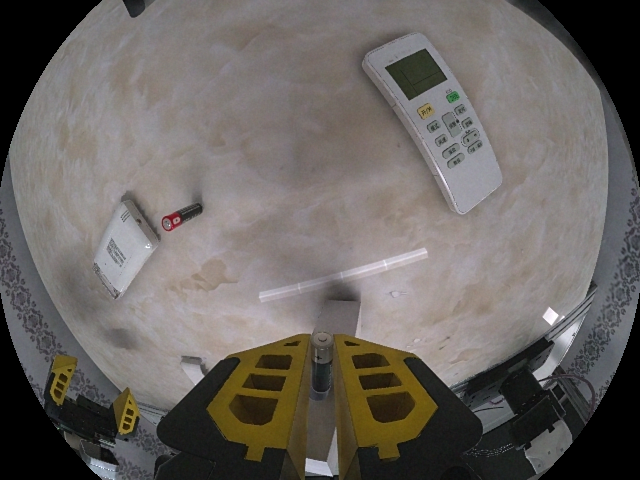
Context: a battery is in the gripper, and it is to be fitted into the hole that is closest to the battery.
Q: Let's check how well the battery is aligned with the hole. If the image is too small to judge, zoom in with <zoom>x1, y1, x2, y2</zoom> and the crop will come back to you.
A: <zoom>270, 330, 370, 430</zoom>
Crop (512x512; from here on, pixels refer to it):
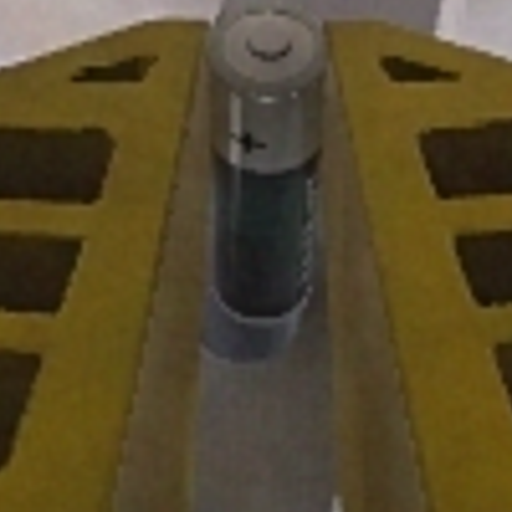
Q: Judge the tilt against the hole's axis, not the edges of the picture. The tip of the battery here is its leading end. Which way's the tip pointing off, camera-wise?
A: Away from the camera.
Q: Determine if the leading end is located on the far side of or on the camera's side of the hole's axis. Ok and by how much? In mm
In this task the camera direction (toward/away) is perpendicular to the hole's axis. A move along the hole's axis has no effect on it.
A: 2 mm to the far side
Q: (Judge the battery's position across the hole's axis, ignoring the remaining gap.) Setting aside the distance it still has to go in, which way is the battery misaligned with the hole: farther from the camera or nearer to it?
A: Farther
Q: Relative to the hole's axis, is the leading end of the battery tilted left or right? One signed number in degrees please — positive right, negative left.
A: -5
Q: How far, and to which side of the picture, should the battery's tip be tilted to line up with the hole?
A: 5° to the right
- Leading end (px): (262, 288)
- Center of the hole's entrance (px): (245, 320)
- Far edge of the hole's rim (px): (237, 280)
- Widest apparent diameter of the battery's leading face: 96 px
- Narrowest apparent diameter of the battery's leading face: 79 px
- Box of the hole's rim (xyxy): [194, 280, 296, 362]
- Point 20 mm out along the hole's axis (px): (223, 218)
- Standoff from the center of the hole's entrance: 3 mm
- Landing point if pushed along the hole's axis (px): (264, 302)
